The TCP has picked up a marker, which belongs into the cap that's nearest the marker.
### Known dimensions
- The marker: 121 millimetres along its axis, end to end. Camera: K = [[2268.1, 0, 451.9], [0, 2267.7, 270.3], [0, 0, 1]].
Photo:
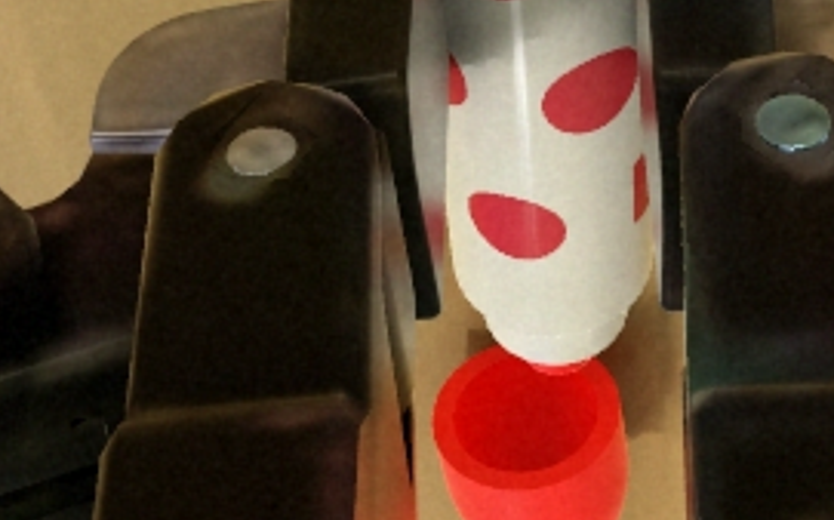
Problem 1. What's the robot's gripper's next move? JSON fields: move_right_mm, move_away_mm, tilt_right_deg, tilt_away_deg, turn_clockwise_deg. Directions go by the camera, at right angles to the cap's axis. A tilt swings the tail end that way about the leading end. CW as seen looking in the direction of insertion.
{"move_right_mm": -4.0, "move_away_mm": -1.0, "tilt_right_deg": -4, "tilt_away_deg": 7, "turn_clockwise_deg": 0}
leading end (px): [558, 350]
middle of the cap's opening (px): [525, 412]
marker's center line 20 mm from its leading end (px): [551, 220]
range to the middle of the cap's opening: 20.8 cm
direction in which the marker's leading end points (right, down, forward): [0.07, 0.56, 0.82]
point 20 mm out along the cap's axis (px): [494, 270]
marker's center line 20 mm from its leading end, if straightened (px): [529, 200]
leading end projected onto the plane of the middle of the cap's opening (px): [567, 395]
